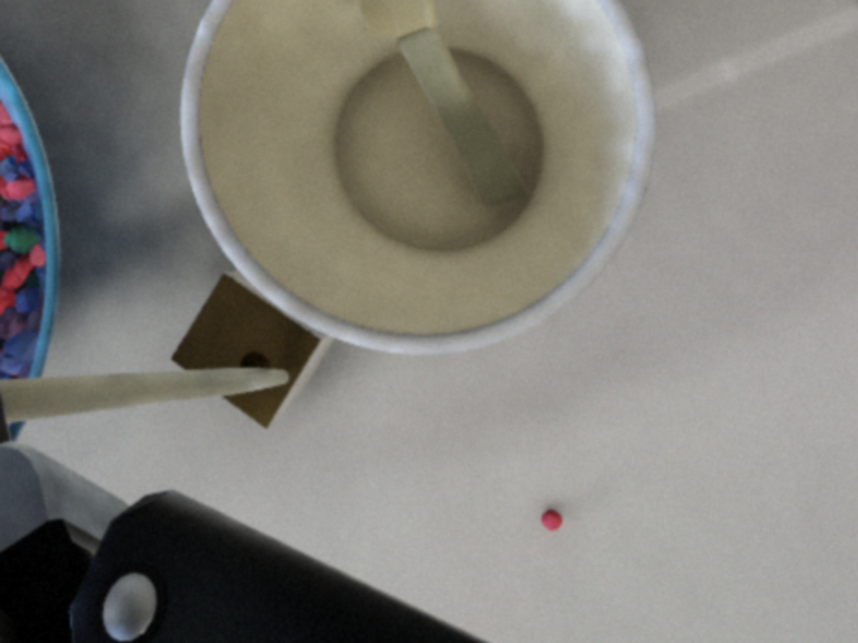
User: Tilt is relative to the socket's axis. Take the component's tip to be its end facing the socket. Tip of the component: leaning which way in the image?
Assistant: Right
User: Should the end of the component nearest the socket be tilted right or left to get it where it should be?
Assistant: left
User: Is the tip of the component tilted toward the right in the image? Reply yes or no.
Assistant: yes
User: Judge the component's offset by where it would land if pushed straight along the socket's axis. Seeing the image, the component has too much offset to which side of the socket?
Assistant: The right
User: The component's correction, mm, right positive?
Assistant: -7.4 mm
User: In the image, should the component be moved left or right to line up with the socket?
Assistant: Left
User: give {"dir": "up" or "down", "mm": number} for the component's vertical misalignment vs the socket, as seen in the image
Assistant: {"dir": "down", "mm": 1.6}
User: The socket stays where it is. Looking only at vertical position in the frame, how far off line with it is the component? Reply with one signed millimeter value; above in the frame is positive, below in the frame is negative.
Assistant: -1.6 mm
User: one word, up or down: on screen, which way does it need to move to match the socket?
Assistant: up
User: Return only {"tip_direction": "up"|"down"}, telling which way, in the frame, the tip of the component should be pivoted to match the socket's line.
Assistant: {"tip_direction": "up"}
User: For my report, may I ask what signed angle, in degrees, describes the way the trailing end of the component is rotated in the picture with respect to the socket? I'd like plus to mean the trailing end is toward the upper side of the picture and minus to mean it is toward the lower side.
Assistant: +5°
